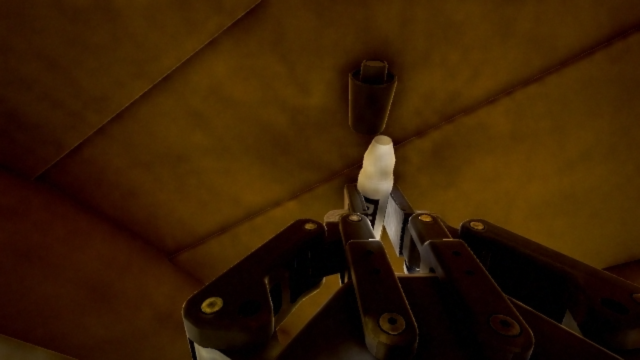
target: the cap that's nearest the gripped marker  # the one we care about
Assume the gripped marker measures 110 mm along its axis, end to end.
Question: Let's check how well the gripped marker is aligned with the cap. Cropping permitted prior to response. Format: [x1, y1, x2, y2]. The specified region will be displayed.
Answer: [310, 100, 430, 220]
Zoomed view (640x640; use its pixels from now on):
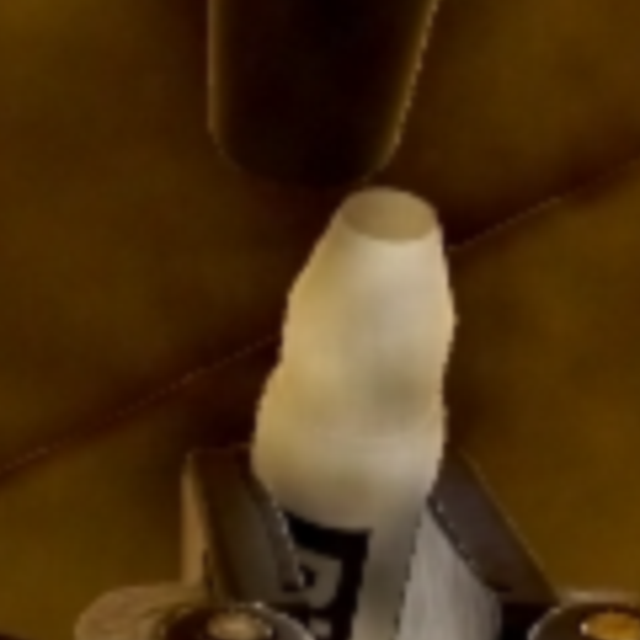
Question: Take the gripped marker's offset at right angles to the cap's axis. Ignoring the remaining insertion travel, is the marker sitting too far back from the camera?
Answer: No.
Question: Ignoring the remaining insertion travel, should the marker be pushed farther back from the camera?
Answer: Yes.
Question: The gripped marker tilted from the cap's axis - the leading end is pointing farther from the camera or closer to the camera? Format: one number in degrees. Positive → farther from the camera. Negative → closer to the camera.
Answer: 0
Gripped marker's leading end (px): [388, 215]
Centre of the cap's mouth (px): [302, 136]
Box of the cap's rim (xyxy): [214, 92, 392, 184]
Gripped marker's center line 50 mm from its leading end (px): [315, 618]
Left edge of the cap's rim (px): [215, 126]
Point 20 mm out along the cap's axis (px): [278, 328]
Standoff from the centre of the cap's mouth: 5.3 mm
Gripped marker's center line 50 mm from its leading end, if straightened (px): [317, 621]
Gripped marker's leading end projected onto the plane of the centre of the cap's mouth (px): [397, 160]
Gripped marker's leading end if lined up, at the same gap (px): [295, 191]
